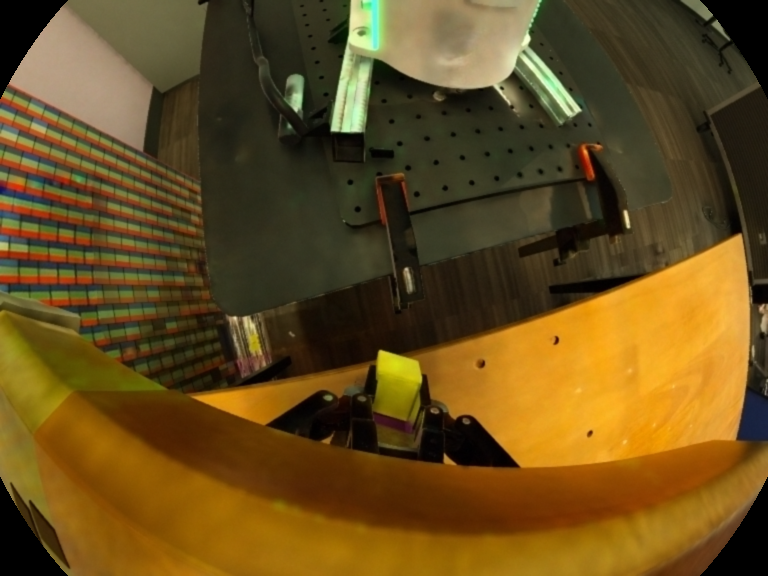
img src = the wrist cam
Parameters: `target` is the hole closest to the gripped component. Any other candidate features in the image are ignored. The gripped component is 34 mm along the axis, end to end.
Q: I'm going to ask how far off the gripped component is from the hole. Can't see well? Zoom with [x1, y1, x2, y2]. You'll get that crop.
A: [330, 330, 440, 440]
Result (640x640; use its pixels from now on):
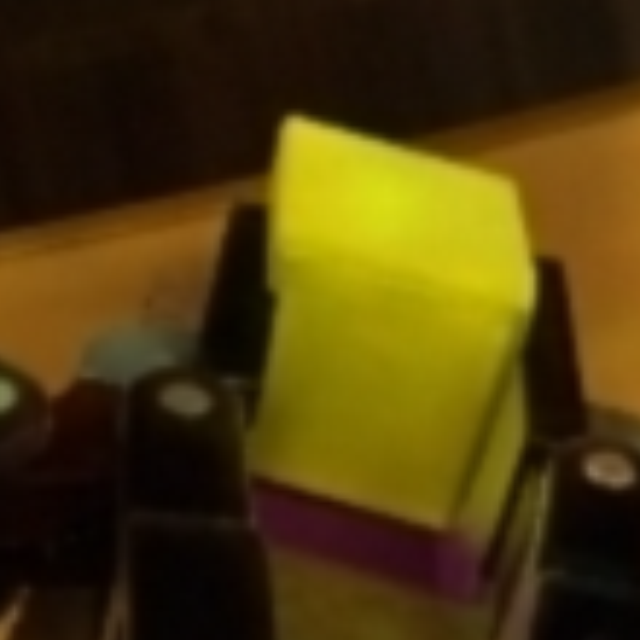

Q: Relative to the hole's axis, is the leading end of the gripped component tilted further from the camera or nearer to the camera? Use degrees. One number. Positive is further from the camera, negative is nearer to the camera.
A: 0

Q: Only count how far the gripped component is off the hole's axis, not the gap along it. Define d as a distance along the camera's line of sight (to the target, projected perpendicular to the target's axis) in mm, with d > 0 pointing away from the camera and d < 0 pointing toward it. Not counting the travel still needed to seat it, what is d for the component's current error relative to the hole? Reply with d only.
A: 3.6

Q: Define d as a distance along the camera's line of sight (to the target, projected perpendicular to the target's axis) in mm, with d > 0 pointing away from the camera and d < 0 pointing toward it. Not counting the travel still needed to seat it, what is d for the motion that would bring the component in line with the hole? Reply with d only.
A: -3.6
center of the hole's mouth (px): (354, 484)
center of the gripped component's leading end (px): (340, 428)
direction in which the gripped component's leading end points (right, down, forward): [-0.20, 0.92, 0.33]
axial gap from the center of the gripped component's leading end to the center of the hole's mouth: 5.3 mm
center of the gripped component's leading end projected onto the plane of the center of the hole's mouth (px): (331, 458)
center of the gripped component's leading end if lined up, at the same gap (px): (363, 454)
